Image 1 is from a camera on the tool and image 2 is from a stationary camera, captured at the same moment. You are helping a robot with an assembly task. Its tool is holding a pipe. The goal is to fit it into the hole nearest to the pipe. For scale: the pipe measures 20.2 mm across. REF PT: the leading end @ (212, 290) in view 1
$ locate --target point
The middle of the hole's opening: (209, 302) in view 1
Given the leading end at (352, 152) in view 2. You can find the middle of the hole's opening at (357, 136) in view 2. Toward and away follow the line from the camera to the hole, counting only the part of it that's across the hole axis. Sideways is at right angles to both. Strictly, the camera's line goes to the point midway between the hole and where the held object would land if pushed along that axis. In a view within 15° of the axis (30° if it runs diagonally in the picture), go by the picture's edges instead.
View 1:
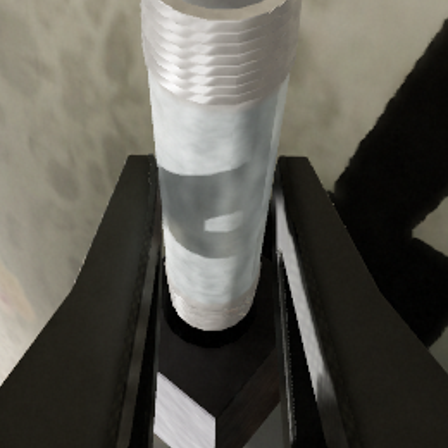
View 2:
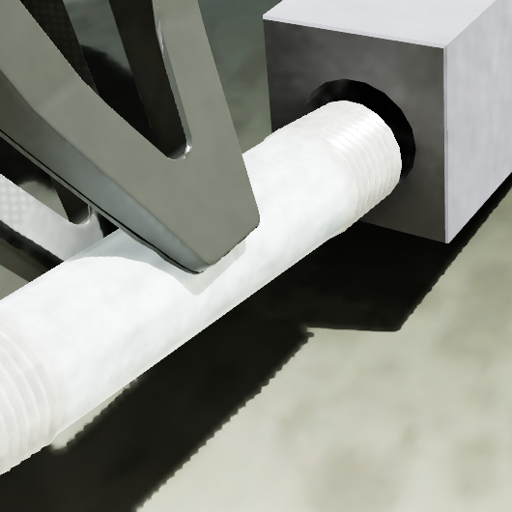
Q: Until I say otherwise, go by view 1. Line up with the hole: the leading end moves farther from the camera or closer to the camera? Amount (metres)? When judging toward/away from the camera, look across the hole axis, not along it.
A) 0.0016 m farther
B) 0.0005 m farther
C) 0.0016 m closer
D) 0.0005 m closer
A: C
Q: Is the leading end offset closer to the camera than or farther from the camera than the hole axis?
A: farther
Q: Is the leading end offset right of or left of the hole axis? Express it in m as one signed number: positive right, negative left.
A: +0.0005
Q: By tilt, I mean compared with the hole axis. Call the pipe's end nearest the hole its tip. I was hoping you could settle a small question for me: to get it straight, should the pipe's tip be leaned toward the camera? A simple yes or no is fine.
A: Yes
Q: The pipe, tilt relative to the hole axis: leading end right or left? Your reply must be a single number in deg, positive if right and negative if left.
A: 0
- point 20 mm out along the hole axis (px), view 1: (210, 257)
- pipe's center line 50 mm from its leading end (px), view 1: (215, 178)
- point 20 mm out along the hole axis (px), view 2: (298, 190)
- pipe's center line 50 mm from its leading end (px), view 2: (169, 273)
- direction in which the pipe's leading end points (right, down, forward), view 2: [0.70, -0.36, 0.62]
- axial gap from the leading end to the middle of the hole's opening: 0.0028 m
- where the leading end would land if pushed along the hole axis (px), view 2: (360, 144)
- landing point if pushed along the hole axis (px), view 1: (212, 296)
